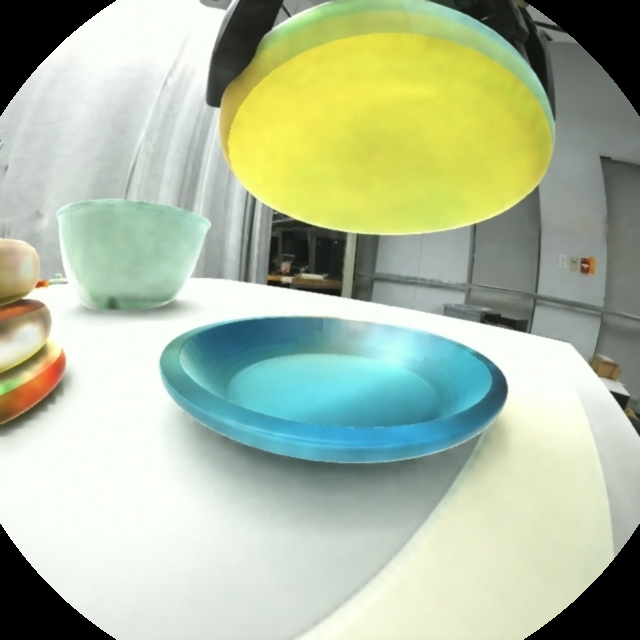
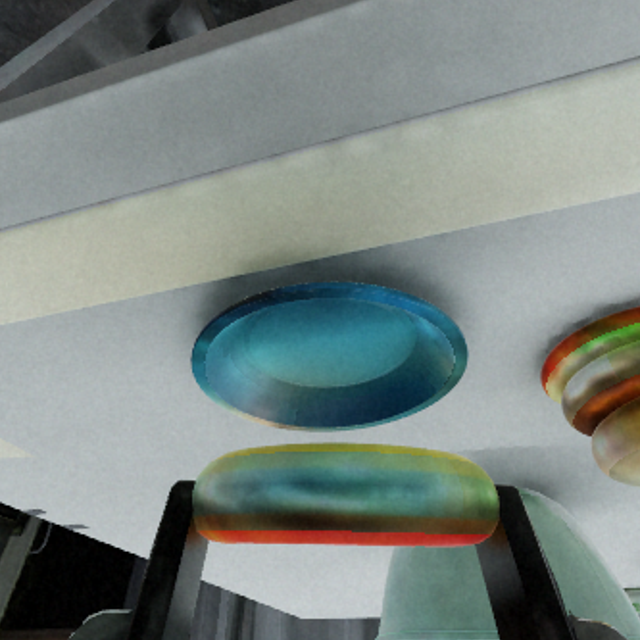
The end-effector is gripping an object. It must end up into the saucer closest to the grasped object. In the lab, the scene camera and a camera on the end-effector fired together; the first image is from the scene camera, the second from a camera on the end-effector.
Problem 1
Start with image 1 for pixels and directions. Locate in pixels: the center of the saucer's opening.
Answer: (343, 345)
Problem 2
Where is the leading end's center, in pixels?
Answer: (402, 186)
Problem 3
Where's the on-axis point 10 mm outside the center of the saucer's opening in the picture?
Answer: (347, 311)
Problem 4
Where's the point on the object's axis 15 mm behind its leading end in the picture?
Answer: (393, 135)
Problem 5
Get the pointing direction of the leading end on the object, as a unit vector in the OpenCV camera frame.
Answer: [0.02, 1.00, -0.05]
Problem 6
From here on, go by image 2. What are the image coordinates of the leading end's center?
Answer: (343, 459)
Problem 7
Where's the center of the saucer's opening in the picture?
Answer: (328, 374)
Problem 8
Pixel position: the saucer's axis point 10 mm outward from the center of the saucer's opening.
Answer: (328, 398)
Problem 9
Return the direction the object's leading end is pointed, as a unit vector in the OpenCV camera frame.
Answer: [0.02, -0.87, 0.48]
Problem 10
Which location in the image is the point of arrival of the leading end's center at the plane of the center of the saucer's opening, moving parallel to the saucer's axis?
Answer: (340, 337)
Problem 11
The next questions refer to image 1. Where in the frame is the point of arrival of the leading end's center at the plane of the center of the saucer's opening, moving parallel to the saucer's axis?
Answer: (383, 373)
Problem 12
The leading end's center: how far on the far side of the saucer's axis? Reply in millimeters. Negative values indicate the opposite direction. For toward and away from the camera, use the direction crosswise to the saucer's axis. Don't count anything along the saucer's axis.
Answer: -20.1
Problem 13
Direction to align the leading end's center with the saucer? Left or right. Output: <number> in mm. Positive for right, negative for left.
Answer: -10.8
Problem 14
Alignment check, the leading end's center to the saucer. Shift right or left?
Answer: Left
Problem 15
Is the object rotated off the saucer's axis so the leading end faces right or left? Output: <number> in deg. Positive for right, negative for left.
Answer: 8.1
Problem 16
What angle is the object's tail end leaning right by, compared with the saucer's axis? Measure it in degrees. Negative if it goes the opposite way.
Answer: -8.1
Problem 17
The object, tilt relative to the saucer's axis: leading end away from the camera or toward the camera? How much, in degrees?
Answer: Toward, 11.2°
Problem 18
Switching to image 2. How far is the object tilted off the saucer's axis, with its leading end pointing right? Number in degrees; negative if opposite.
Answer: 0.7
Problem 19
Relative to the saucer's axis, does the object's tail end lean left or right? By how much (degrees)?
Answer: Left, 0.7°
